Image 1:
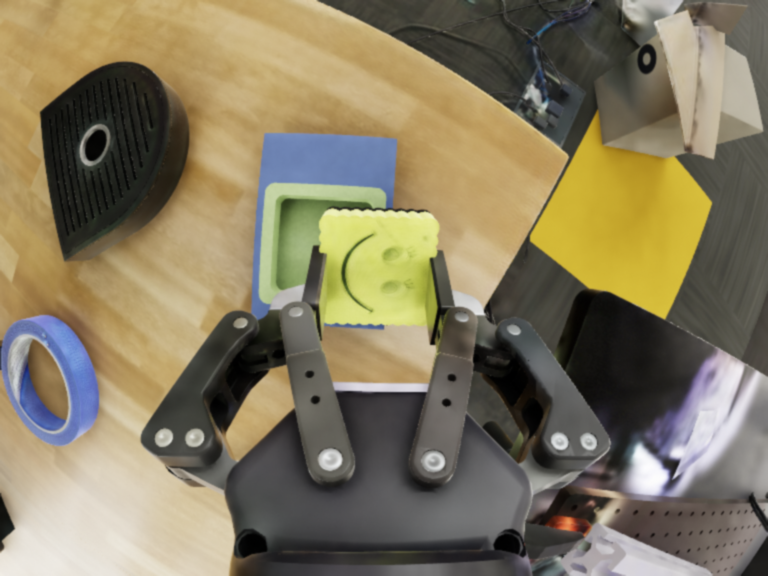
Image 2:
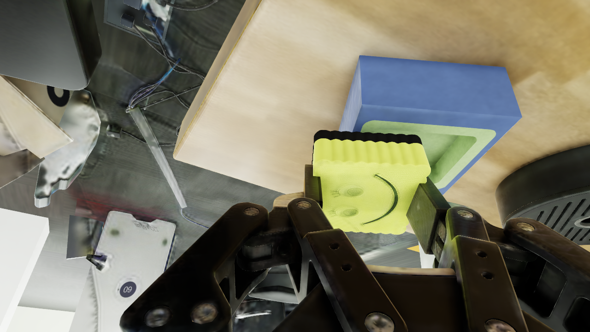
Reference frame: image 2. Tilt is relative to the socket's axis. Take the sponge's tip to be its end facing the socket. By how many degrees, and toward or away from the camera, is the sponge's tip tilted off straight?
16 degrees, away from the camera.
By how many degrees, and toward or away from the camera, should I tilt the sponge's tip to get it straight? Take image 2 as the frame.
16 degrees, toward the camera.
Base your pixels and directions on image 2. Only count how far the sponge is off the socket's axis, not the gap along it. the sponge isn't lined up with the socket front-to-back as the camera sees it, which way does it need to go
back, away from the camera
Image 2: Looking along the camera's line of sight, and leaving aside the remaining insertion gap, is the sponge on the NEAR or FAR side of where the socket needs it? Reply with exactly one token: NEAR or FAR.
NEAR
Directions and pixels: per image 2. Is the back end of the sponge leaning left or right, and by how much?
Right, 5°
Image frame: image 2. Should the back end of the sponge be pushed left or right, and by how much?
Left, 5°
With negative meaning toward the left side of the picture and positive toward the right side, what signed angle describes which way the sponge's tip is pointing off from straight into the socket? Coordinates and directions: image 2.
-5°
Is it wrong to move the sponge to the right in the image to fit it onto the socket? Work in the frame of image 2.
No
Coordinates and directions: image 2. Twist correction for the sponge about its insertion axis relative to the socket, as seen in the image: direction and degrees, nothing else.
clockwise 2°
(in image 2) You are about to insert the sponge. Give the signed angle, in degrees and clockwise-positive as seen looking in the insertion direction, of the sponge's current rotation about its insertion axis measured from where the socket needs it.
-2°
